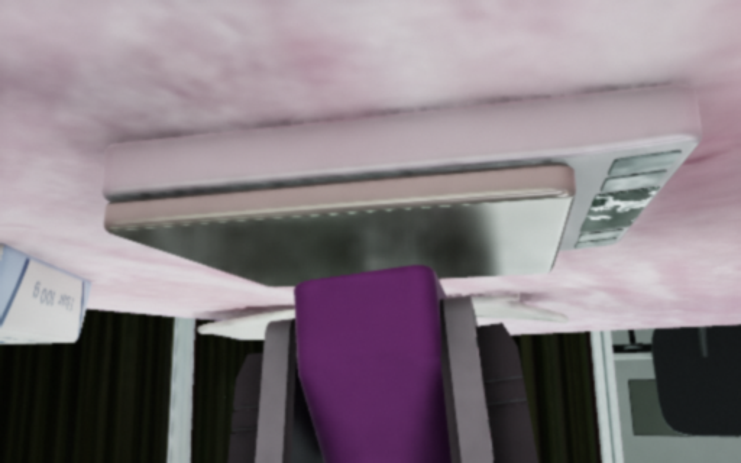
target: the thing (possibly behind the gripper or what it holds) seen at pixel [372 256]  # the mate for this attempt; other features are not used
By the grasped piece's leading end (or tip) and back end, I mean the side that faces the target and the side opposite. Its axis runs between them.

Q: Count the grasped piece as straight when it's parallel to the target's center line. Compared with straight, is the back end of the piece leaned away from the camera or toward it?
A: Toward the camera
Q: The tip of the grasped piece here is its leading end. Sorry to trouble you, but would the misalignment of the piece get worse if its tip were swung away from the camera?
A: Yes
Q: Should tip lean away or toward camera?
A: toward
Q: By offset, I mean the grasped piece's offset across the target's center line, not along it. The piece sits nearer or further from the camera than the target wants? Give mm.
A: Nearer, 16.7 mm.
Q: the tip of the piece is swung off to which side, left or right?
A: left
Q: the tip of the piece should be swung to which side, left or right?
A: right
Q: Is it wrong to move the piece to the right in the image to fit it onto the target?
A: Yes
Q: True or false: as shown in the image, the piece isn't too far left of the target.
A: True
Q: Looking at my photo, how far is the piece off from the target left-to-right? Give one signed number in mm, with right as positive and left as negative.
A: +3.8 mm
